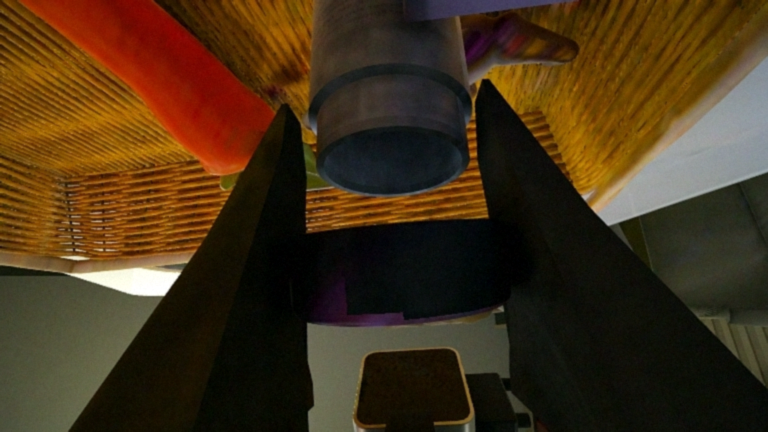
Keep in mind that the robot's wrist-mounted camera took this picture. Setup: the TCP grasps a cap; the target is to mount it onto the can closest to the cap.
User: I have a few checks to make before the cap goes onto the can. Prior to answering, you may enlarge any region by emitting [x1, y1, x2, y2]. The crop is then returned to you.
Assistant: [200, 30, 570, 400]
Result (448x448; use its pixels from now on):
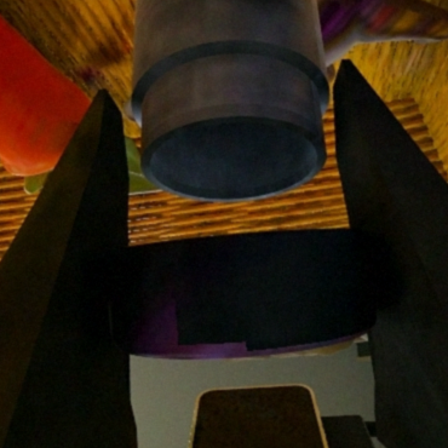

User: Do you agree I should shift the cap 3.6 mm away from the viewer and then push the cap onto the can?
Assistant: No. Tilt the cap's back end 12.8 degrees toward the viewer, pivoting on its leading end. Then make that move, and guide it straight on.

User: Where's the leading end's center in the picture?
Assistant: (235, 243)

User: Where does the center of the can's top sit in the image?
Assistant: (233, 167)

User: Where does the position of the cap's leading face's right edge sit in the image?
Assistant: (361, 232)

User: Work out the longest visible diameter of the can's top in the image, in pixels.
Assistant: 188 px

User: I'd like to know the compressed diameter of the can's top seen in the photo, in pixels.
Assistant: 85 px

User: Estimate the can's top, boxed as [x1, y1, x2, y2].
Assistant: [139, 115, 327, 202]

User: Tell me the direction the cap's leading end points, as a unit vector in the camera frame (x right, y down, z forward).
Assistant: [-0.08, -0.99, 0.10]

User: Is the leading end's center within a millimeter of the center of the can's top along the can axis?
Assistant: No

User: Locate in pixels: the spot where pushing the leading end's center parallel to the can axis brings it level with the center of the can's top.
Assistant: (231, 160)
